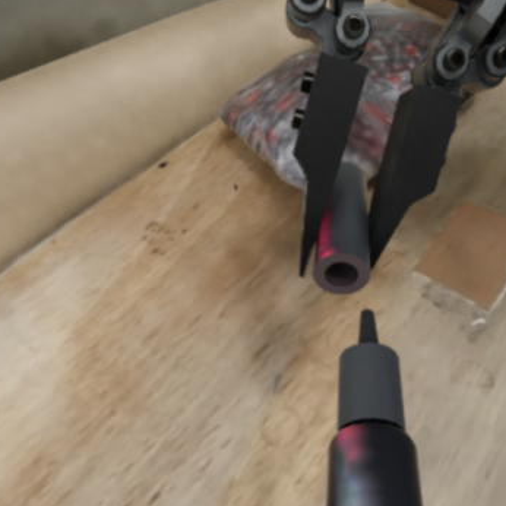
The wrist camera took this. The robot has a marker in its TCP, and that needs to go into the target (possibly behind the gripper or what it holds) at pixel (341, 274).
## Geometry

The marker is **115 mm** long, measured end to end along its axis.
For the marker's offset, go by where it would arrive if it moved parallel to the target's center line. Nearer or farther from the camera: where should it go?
farther
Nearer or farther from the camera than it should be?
nearer
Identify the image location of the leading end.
[367, 312]
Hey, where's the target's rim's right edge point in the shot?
[358, 274]
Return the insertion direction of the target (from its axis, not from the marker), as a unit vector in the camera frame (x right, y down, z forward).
[0.03, -0.66, 0.75]
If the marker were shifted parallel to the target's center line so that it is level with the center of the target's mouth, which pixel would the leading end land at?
[365, 244]
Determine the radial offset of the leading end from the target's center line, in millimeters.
12.0 mm
